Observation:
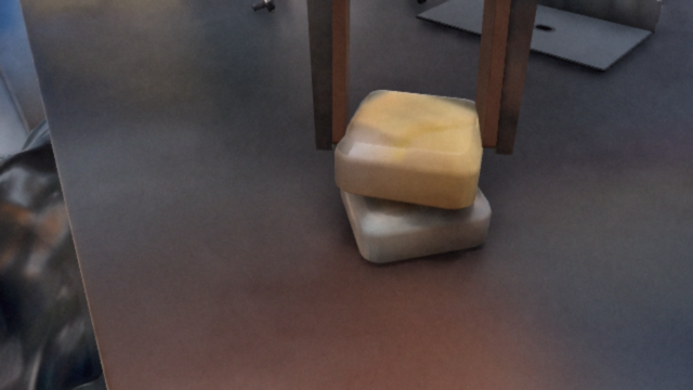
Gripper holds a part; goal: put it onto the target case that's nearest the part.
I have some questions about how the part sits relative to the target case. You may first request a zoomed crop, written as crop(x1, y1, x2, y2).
crop(270, 80, 510, 320)
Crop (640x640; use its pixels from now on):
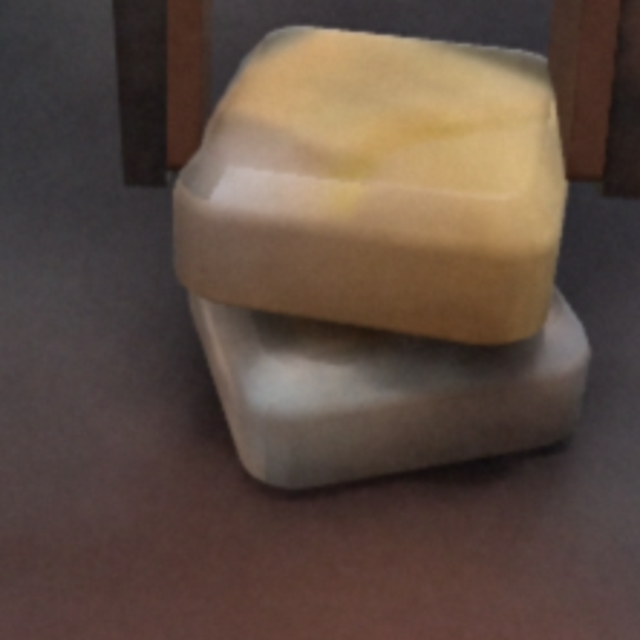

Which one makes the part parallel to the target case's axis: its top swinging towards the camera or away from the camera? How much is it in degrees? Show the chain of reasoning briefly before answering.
Bottom at (379, 228)
10 mm back along its center line: (386, 135)
If it were straight, that would be at (385, 137)
The difference has a component of 2.6 px away from the camera
At about 5.76 px/mm, that's 2.6 / 5.76 = 0.5 mm
Its top leans asin(0.5 / 10) = 3° that way, so its bottom points towards the camera
Answer: towards, 3°

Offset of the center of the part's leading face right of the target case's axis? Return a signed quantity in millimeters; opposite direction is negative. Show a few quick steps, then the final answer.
Bottom at (379, 228), target case at (379, 253)
Gap along the axis ≈ 3.4 mm
Pushed straight on, it lands at (377, 257)
Its miss has a component of 1.6 px left
Scale that way ≈ 10.36 px/mm
Offset = 1.6 / 10.36 = 0.2 mm
Answer: -0.2

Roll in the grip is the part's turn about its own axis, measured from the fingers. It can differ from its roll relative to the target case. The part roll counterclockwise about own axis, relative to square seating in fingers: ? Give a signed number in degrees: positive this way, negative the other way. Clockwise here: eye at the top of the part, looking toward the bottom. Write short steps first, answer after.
Across its bottom, its midline runs from (210, 205) to (557, 252)
Square in the fingers, that would run from (204, 223) to (556, 232)
So it's rolled about 12° clockwise
Answer: -12

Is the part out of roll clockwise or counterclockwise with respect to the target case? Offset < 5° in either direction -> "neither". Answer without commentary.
clockwise

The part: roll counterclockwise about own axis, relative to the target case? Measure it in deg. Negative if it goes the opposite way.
-27

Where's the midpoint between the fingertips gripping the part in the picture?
(378, 159)

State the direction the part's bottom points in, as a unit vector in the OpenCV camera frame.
[0.01, 0.81, 0.58]
